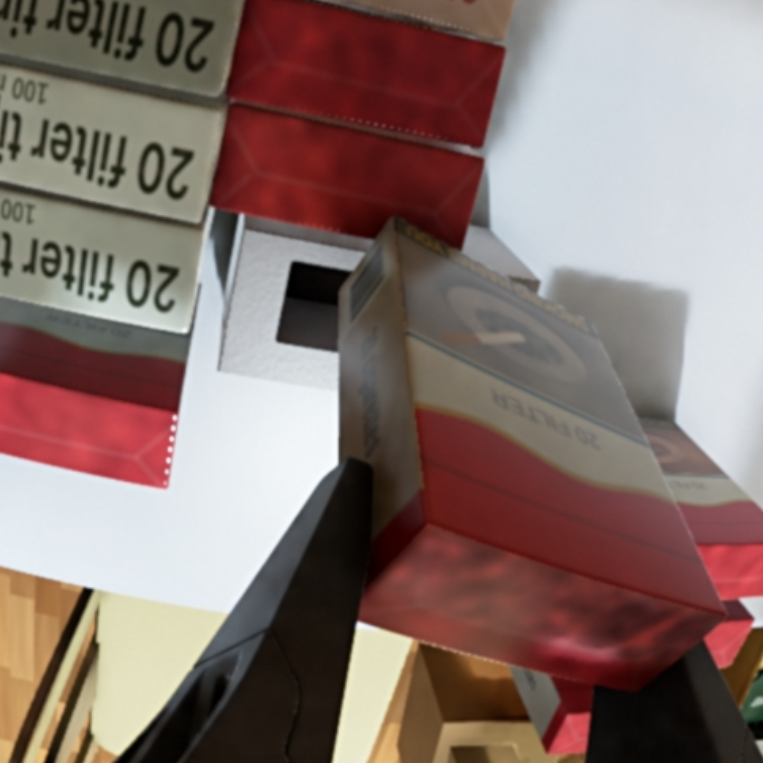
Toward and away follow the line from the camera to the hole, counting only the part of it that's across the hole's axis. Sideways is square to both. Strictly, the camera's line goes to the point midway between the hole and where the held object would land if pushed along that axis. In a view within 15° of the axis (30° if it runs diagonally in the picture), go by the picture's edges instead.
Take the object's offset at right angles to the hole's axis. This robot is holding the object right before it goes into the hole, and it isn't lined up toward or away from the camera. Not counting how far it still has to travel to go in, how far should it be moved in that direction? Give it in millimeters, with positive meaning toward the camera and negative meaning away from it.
-7.8 mm
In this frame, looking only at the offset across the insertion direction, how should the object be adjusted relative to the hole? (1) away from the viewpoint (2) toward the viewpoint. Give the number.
1
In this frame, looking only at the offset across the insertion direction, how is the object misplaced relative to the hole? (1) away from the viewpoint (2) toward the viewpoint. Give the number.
2
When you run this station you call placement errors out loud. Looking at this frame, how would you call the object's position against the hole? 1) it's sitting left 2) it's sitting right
2
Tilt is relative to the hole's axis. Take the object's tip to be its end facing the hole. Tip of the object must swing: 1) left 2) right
1
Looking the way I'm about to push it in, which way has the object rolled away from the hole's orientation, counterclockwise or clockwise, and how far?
Clockwise, 18°.
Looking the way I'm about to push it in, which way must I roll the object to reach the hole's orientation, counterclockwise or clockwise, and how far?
Counterclockwise, 18°.
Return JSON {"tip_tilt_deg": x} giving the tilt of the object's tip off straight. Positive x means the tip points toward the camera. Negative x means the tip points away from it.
{"tip_tilt_deg": 7}
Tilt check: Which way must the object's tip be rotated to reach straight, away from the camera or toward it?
The tip must be rotated 7° away from the camera.
